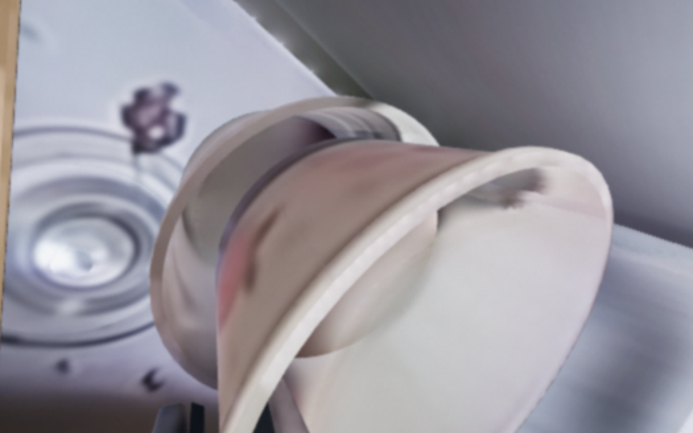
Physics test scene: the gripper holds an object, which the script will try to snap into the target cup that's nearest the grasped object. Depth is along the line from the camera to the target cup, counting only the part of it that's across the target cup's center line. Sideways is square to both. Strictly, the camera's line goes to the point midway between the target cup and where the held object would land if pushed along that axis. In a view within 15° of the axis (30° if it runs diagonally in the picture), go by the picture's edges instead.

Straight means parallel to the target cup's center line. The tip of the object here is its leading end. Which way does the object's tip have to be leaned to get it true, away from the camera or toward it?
Away
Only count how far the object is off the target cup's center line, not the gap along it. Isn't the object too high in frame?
Yes
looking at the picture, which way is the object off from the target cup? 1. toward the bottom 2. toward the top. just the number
2
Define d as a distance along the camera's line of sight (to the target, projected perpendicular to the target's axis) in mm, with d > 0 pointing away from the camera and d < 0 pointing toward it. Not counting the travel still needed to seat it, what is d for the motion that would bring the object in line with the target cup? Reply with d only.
6.0
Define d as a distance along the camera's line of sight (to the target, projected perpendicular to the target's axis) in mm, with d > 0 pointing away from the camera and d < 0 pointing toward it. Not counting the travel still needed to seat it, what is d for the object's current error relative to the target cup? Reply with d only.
-6.0
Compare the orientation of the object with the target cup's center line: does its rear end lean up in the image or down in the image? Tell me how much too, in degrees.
down, 1 degree
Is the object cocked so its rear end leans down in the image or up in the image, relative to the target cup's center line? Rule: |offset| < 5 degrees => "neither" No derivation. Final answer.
neither
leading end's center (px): (342, 253)
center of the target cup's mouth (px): (340, 264)
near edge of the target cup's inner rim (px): (227, 154)
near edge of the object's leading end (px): (263, 173)
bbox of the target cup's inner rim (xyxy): [164, 107, 452, 392]
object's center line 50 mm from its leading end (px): (427, 340)
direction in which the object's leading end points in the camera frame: [-0.53, -0.37, 0.76]
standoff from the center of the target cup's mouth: 0.28 cm
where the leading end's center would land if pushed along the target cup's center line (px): (338, 250)
